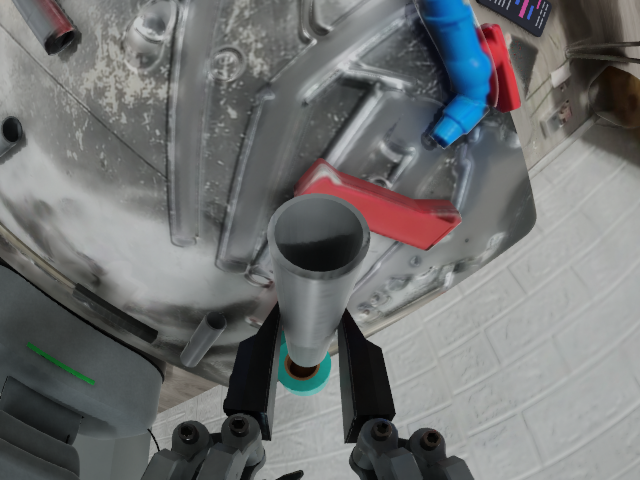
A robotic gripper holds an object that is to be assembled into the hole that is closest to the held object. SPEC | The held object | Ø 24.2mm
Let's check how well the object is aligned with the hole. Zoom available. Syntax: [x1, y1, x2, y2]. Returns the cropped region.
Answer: [210, 260, 390, 440]
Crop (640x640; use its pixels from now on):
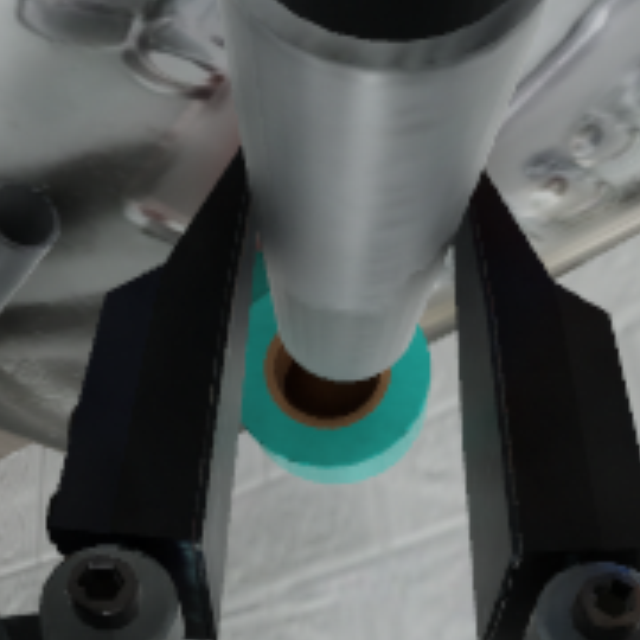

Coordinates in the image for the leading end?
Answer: (346, 313)

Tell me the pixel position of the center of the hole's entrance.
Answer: (327, 367)

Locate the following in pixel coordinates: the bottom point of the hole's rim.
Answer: (326, 419)

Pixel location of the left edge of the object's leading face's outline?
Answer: (275, 311)

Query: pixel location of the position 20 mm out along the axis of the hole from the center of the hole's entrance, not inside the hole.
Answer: (321, 347)

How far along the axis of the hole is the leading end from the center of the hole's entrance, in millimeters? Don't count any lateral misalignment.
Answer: Unclear from nearly end-on: roughly 49 to 76 mm. A side view would help.

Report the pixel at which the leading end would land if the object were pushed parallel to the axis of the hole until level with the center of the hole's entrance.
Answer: (359, 392)

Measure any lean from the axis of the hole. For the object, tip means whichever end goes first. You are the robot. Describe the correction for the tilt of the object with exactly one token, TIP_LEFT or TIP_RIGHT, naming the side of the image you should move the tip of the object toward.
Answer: TIP_RIGHT

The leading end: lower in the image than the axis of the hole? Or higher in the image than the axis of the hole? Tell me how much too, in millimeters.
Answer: lower, 6.1 mm

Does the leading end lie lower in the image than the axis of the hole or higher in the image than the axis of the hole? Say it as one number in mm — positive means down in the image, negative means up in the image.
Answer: +6.1

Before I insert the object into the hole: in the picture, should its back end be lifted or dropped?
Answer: Lifted

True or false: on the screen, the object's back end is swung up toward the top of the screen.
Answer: False
